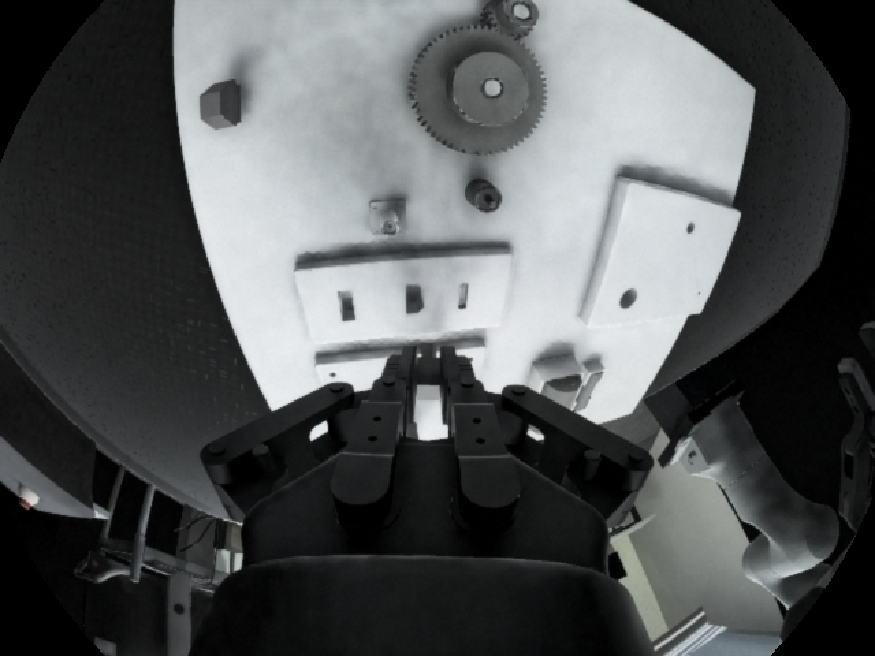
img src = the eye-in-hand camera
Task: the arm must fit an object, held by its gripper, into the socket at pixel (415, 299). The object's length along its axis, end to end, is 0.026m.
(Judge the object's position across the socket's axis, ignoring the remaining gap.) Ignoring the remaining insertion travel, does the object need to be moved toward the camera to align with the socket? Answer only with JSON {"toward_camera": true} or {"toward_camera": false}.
{"toward_camera": true}
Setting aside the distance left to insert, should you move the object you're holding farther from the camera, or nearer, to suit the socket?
Nearer
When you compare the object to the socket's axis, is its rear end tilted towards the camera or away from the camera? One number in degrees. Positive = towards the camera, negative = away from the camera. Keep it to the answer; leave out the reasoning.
-15
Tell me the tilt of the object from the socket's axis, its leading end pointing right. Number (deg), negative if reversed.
14
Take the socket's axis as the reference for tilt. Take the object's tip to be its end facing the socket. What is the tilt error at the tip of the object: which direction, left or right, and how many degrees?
Right, 14°
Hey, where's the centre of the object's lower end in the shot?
[429, 350]
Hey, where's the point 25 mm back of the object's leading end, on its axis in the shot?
[428, 391]
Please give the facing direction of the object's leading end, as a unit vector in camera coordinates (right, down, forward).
[0.01, -0.83, 0.57]
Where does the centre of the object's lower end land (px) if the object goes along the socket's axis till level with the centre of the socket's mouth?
[424, 334]
